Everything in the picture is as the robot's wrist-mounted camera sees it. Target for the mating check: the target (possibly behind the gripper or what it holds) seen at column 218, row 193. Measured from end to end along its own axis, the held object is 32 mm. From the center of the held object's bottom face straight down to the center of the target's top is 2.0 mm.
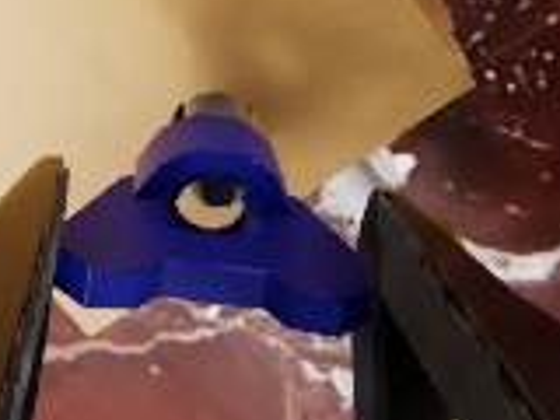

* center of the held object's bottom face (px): (207, 185)
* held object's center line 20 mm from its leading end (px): (211, 254)
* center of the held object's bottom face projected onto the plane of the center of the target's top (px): (207, 177)
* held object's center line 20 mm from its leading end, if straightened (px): (212, 277)

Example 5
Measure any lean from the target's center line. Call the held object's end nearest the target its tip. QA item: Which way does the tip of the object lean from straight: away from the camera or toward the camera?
The tip leans 9° away from the camera.

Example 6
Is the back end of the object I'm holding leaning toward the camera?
Yes.

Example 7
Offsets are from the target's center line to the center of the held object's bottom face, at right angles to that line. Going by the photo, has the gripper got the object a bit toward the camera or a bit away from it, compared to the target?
A bit toward the camera, 2.7 mm.

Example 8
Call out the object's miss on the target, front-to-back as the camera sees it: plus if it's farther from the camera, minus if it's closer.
-2.7 mm
